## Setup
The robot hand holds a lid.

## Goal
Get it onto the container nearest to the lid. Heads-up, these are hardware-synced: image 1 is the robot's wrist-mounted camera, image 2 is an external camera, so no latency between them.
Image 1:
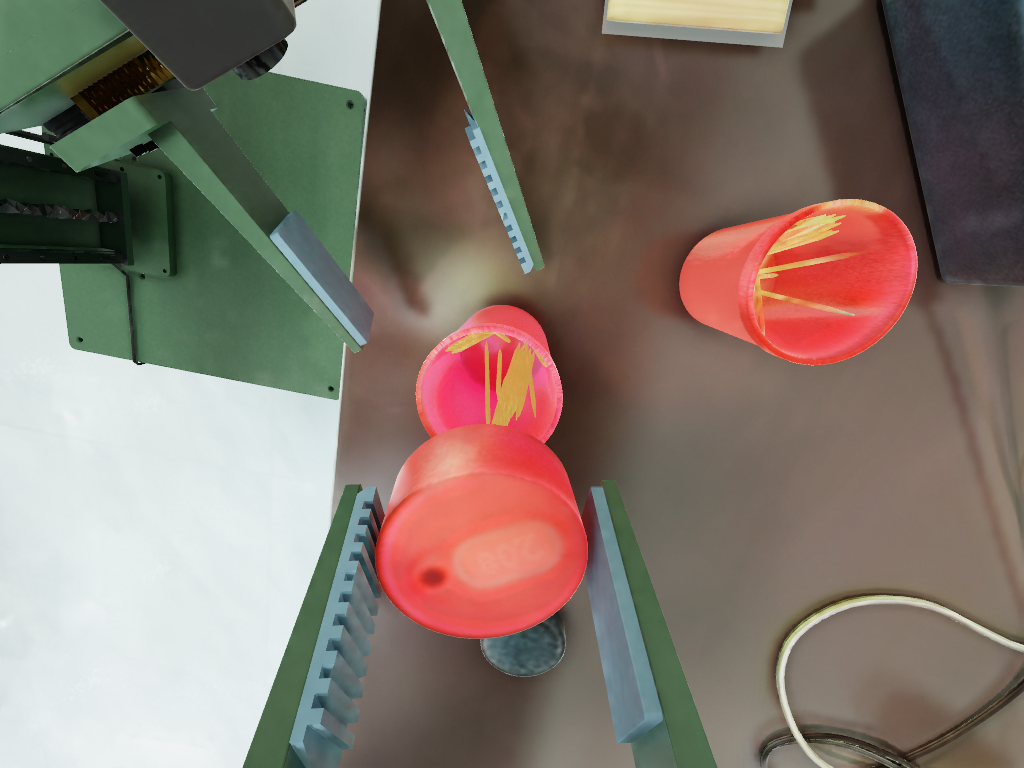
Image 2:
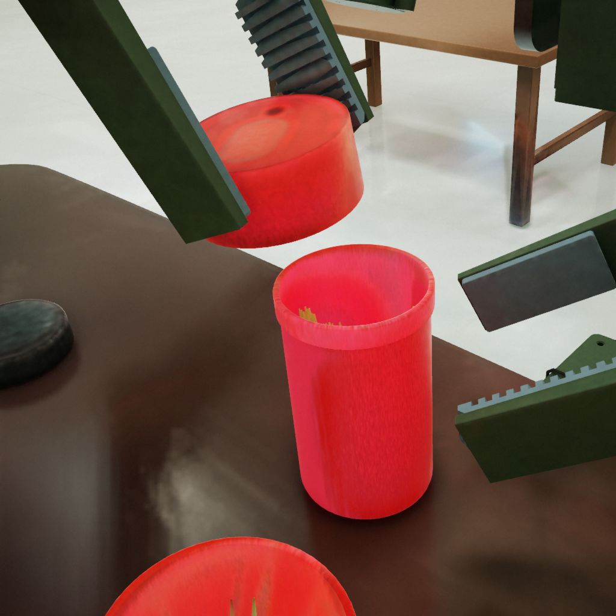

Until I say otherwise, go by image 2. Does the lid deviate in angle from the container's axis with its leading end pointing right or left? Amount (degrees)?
Right, 6°
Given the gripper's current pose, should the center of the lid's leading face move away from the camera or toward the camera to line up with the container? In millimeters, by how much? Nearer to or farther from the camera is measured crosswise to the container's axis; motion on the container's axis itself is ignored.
Toward, 14.1 mm
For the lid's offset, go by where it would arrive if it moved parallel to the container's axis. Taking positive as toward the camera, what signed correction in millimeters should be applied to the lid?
+14.1 mm
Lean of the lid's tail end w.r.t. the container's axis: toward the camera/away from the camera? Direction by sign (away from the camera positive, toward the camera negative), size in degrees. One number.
-2
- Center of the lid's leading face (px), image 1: (483, 504)
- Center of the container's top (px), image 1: (488, 400)
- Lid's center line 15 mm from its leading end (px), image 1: (483, 541)
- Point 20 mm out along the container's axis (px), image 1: (482, 423)
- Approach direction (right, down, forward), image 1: [0.03, -0.29, 0.96]
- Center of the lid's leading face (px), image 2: (278, 200)
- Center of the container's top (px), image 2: (352, 282)
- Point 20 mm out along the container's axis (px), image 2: (348, 221)
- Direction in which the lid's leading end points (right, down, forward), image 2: [0.20, 0.79, 0.58]
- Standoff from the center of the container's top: 22.1 mm
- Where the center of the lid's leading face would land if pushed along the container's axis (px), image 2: (286, 265)
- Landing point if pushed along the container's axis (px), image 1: (490, 467)
